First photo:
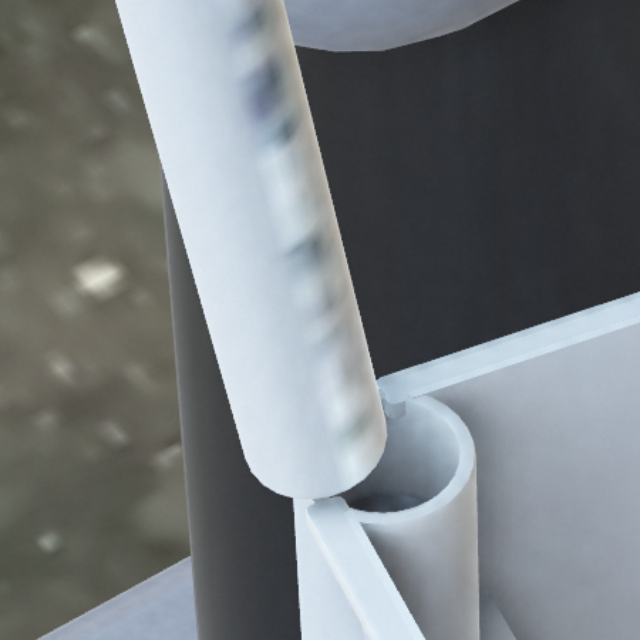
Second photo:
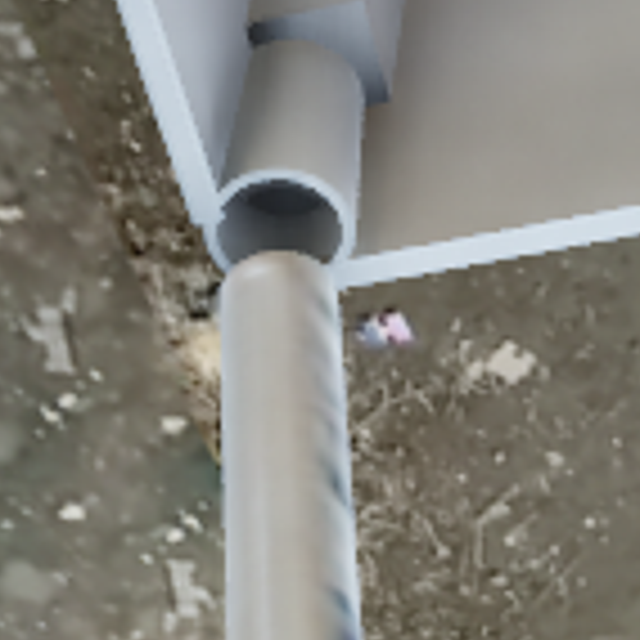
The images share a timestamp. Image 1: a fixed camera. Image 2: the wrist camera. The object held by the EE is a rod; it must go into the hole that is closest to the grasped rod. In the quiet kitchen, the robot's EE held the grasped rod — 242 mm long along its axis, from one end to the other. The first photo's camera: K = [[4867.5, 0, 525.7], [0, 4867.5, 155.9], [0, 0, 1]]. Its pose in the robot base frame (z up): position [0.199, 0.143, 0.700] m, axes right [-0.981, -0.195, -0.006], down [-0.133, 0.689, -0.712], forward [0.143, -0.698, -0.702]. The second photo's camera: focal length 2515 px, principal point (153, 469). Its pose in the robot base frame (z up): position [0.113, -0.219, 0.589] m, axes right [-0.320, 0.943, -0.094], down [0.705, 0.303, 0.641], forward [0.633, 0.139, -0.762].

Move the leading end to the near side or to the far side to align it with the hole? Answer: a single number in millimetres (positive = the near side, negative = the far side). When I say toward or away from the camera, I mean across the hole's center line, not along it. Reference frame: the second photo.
7
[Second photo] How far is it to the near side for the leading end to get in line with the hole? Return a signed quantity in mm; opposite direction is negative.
7
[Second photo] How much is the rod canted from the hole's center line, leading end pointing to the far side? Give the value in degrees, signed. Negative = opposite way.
-7
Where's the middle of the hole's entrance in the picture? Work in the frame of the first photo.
(383, 454)
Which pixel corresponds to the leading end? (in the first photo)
(316, 441)
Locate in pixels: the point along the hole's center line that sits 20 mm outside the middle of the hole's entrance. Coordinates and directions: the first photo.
(378, 315)
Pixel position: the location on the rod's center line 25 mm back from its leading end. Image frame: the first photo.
(275, 287)
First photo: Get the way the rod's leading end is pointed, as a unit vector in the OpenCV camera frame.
[0.12, 0.63, 0.77]
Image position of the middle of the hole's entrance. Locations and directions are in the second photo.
(279, 232)
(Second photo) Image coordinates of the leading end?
(278, 293)
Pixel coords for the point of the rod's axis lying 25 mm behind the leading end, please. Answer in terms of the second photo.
(285, 442)
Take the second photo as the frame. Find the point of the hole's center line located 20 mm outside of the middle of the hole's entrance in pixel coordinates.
(269, 331)
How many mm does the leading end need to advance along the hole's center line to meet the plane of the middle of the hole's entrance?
3 mm
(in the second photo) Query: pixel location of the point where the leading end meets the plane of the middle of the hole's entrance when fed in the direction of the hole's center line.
(279, 277)
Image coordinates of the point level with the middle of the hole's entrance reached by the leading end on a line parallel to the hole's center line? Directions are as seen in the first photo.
(317, 463)
